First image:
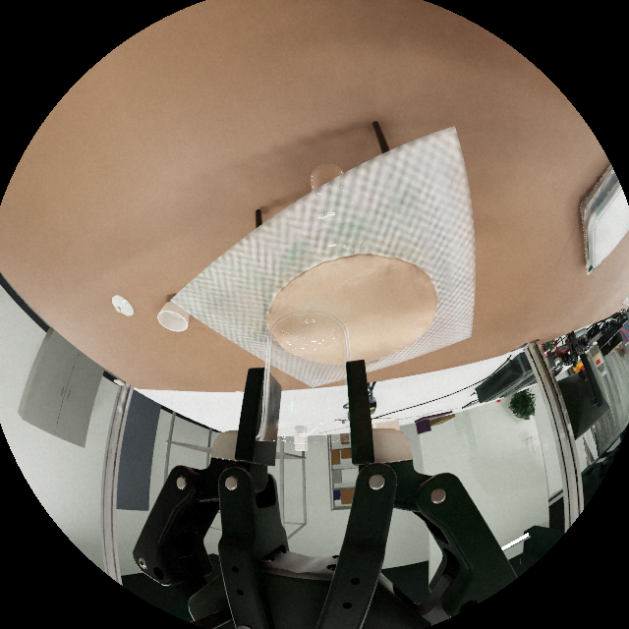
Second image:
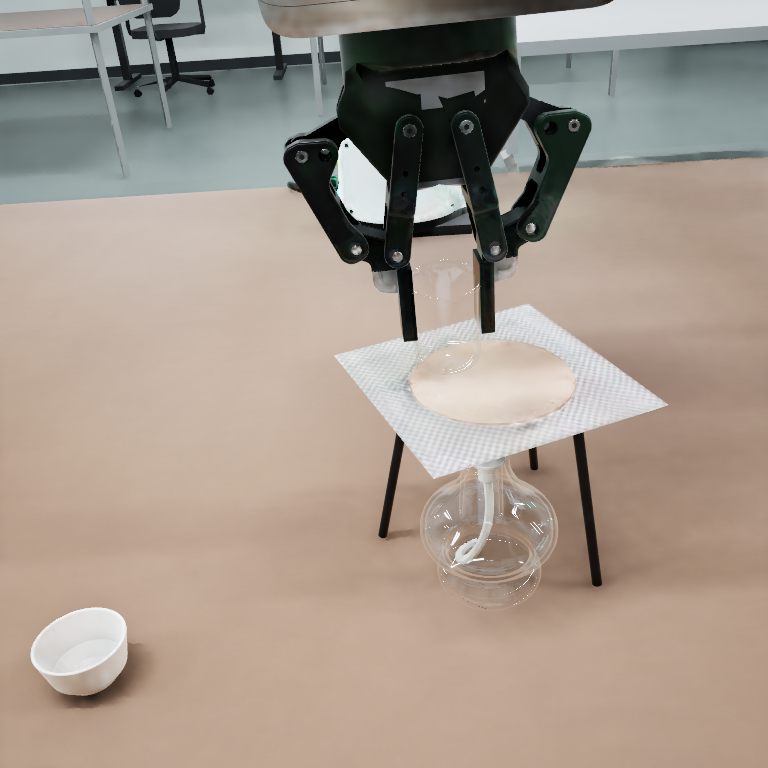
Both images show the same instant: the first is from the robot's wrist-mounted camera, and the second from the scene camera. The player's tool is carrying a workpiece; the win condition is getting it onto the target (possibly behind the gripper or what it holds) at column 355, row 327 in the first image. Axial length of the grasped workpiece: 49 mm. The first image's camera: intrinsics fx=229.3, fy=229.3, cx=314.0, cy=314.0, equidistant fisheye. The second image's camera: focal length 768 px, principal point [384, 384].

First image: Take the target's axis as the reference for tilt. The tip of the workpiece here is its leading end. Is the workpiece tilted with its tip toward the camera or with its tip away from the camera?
It's tilted 6.1° with its tip toward the camera.
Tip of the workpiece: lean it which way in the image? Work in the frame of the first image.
Left
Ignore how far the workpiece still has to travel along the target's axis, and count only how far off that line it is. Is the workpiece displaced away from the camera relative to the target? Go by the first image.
No
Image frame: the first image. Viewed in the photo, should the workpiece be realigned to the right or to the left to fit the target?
Right
